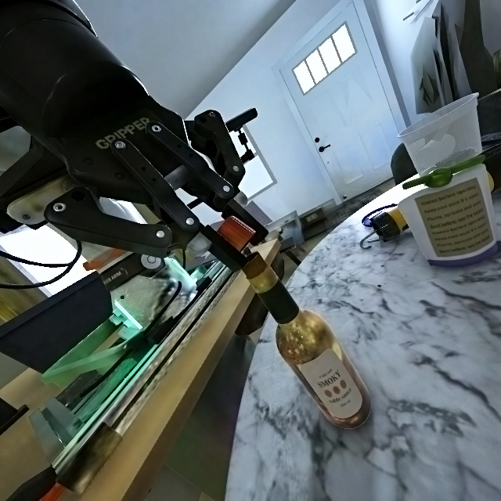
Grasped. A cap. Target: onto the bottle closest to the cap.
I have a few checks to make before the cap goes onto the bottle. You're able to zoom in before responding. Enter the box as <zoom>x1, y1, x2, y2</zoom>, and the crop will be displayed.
<zoom>200, 190, 300, 290</zoom>
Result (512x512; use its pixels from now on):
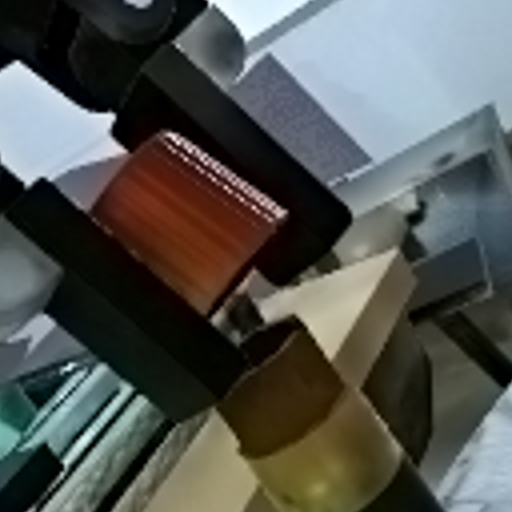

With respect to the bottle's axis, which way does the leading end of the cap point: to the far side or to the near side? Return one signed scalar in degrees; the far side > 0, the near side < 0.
-16.7

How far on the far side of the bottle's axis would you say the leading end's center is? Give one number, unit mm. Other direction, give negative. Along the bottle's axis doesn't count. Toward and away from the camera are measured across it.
-4.0

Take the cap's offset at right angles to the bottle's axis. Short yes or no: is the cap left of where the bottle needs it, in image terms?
No

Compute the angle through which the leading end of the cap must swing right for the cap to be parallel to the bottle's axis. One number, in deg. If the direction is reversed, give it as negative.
-16.7

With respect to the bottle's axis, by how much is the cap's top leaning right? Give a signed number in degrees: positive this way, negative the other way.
-16.7

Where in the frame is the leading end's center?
[238, 280]

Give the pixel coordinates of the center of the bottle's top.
[250, 352]

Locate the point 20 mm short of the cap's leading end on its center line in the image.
[128, 191]

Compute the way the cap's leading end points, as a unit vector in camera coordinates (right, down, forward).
[0.78, 0.63, -0.03]

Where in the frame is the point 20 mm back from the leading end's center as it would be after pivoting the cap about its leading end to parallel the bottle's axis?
[157, 160]

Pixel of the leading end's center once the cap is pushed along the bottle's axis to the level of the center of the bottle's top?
[279, 341]
